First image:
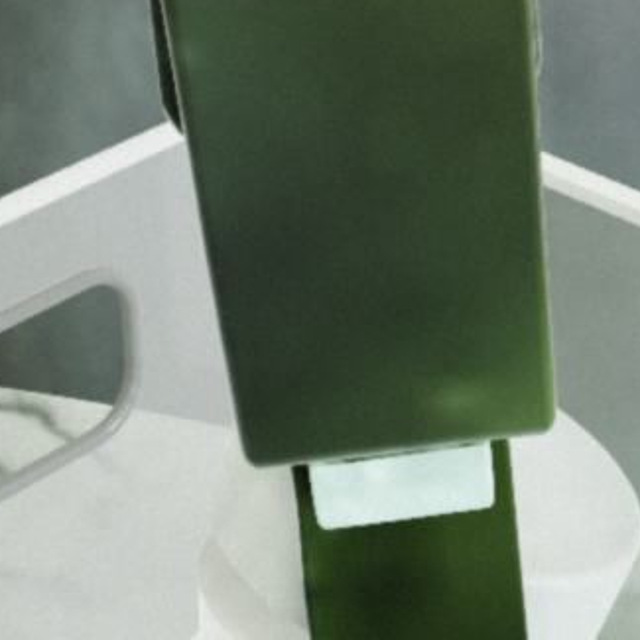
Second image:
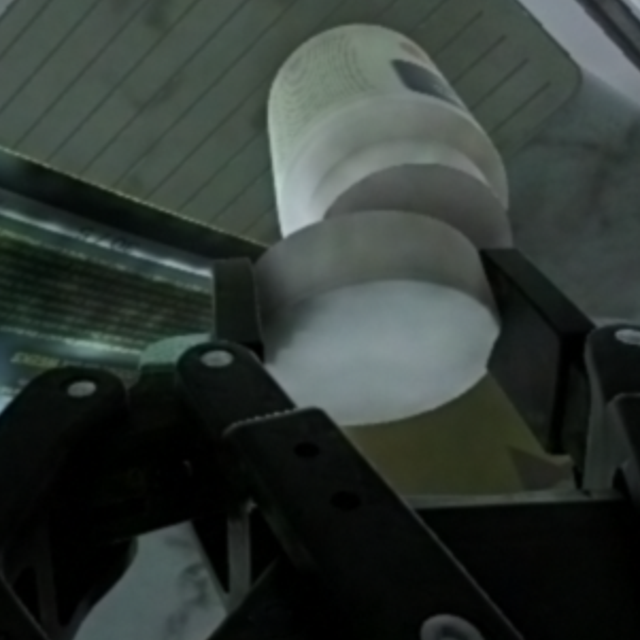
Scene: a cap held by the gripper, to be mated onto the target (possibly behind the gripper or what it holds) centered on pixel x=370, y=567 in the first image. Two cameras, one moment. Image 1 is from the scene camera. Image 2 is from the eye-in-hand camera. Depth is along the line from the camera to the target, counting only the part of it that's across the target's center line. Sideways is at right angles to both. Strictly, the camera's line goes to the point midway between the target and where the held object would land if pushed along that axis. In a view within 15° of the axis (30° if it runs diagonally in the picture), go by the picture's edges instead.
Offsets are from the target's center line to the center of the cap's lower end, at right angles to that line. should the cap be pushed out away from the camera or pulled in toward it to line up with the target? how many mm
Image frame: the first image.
pushed out away from the camera, 11.4 mm
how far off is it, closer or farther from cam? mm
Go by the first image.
closer, 11.4 mm
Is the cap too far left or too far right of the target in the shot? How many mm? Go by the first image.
Right, 3.6 mm
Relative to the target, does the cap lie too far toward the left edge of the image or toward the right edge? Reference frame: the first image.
It lies too far toward the right edge.
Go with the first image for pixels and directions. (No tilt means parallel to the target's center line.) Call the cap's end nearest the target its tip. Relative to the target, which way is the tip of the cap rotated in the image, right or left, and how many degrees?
Left, 20 degrees
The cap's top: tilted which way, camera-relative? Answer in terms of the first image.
Away from the camera.
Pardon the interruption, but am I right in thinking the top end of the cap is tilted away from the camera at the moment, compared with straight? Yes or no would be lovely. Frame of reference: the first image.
Yes
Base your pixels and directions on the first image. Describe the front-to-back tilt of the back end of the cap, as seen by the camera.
Leaning away from the camera
